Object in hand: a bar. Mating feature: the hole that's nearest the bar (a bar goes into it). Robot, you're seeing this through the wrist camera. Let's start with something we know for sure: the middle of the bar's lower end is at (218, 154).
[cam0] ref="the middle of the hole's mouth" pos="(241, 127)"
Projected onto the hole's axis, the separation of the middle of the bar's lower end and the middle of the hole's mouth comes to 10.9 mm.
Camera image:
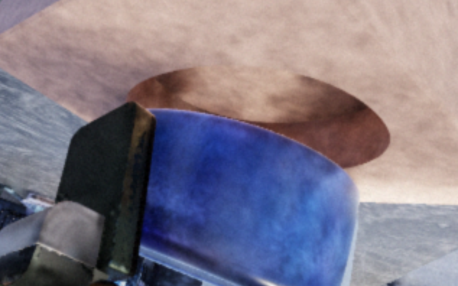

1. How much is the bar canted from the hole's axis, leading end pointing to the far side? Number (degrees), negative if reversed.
-5
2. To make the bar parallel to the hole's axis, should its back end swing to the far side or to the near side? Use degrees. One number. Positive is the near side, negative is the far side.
+5
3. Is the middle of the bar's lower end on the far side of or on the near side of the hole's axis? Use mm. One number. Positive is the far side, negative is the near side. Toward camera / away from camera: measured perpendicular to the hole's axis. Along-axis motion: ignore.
-4.1
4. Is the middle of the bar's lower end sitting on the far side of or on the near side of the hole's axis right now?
near side
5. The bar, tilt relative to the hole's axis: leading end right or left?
right
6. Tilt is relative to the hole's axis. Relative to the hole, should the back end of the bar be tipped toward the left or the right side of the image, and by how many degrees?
Toward the right side, 3 degrees
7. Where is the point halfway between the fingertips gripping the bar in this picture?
(195, 159)
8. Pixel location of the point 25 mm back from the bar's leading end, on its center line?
(184, 249)
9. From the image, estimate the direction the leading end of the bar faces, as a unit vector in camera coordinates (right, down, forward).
[0.37, -0.86, 0.36]
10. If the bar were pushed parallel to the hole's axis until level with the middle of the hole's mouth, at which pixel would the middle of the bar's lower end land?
(229, 117)
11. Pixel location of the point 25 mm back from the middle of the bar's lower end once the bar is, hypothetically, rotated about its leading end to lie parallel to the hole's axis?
(190, 250)
